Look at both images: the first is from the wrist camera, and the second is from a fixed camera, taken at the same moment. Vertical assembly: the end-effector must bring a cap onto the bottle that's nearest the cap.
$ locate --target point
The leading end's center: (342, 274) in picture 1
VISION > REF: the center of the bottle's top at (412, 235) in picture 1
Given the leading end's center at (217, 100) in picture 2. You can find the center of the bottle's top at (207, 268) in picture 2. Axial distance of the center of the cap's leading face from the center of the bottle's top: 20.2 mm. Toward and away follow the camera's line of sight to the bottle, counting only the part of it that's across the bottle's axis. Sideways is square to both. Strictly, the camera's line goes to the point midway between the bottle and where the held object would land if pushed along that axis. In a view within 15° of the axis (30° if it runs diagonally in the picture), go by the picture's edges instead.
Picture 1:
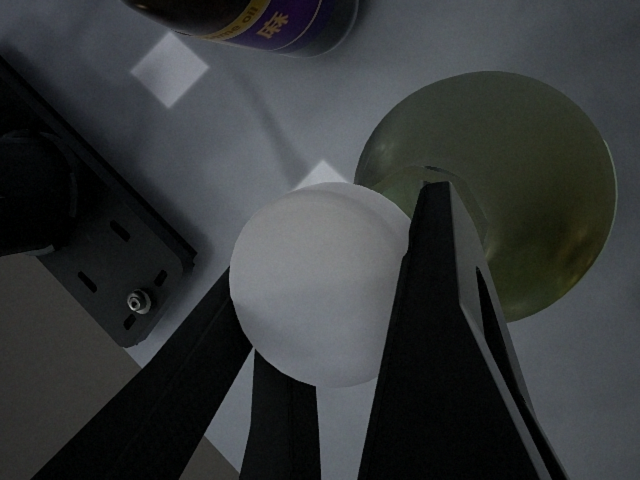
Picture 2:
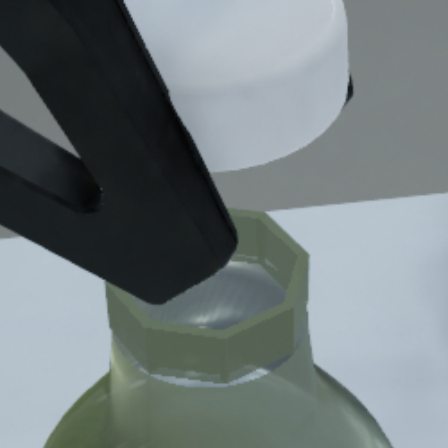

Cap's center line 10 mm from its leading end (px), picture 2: (210, 27)
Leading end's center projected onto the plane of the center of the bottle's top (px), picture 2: (221, 229)
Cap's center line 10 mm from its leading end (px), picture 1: (319, 291)
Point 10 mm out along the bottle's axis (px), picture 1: (398, 244)
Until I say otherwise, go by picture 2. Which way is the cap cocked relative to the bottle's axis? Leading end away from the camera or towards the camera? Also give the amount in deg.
Towards, 2°
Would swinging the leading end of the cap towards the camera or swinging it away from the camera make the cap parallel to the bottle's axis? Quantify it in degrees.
Away, 2°
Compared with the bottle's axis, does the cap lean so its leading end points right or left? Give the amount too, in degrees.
Right, 3°
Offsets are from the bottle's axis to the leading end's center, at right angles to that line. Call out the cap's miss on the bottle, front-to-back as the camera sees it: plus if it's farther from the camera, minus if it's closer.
+7 mm
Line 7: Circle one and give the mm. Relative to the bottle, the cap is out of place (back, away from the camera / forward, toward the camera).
Back, away from the camera, 7 mm
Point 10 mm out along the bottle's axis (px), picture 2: (205, 206)
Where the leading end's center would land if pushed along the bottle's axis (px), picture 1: (379, 253)
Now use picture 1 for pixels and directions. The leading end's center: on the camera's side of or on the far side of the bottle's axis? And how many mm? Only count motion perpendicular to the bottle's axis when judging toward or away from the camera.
Far side, 8 mm
